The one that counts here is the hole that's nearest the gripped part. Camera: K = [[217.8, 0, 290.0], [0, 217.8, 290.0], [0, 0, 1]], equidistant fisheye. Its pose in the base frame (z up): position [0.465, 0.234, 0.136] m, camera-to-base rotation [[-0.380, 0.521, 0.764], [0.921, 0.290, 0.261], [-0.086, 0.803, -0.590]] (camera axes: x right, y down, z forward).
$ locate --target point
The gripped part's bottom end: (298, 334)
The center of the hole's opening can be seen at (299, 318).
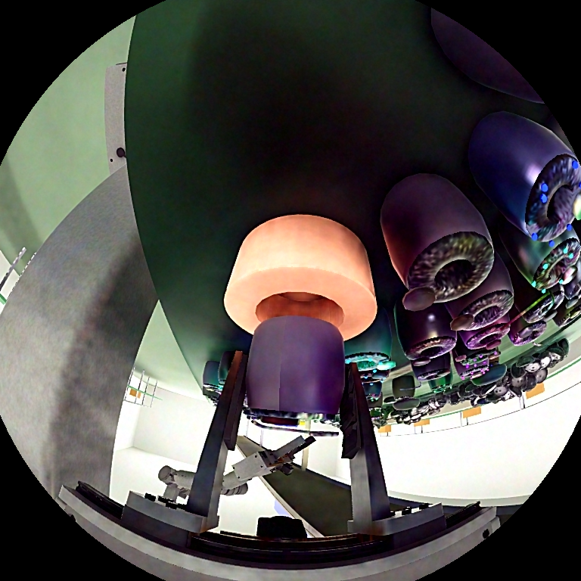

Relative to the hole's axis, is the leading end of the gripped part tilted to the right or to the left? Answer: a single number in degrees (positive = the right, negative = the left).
0
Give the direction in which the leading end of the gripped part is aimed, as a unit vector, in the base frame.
[-0.04, -0.02, -1.00]
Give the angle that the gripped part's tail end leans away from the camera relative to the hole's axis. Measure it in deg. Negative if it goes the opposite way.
3
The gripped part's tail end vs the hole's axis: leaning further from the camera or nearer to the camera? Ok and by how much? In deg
further, 3 degrees
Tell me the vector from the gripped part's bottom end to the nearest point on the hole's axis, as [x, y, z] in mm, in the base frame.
[-0.5, -0.3, 0.0]
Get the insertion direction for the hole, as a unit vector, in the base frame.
[0.00, 0.00, -1.00]
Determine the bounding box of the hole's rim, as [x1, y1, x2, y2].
[255, 291, 344, 336]
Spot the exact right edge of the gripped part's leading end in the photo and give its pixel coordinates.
(340, 337)
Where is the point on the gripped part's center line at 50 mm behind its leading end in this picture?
(291, 424)
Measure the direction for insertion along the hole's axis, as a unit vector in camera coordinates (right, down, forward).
[0.09, -0.80, 0.59]
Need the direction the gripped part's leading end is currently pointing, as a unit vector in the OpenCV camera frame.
[0.08, -0.83, 0.55]
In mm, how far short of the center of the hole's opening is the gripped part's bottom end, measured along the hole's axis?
10.5 mm
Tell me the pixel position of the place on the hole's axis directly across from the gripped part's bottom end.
(298, 334)
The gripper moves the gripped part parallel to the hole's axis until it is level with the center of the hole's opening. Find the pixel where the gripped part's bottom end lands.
(299, 318)
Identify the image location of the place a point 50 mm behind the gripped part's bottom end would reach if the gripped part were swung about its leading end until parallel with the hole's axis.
(291, 424)
